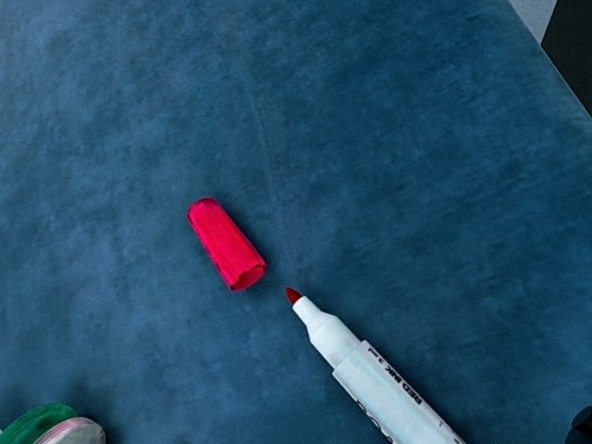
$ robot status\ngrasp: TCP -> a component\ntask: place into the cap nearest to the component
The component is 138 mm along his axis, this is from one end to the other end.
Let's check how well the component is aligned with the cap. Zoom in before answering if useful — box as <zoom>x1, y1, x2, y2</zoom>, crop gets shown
<zoom>160, 180, 340, 360</zoom>
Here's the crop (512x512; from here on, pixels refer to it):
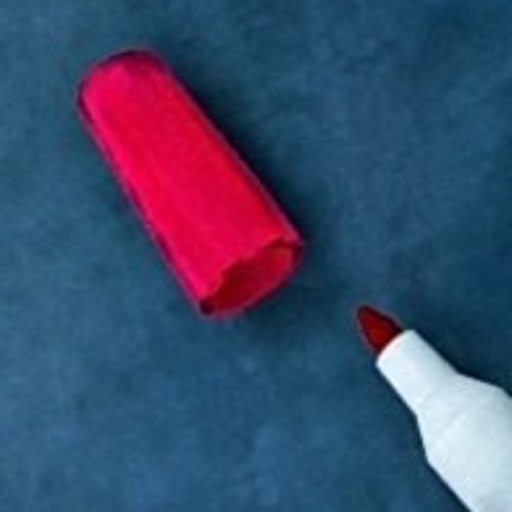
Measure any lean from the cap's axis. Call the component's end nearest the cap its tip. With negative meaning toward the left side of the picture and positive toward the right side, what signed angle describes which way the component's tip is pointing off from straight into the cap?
-6°
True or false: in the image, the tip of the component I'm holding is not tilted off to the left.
False
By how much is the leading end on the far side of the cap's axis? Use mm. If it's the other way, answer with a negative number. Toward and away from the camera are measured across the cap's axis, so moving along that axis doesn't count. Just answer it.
-4
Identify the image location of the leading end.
[359, 308]
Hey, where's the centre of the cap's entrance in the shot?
[253, 278]
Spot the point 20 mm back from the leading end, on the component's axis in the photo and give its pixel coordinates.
[465, 425]
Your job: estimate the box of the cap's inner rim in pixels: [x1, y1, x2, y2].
[212, 246, 292, 308]
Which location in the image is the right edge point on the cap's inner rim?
[292, 250]
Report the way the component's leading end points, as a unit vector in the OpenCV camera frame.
[-0.65, -0.62, 0.43]
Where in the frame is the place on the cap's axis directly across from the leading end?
[308, 358]
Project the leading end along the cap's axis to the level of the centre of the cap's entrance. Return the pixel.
[301, 229]
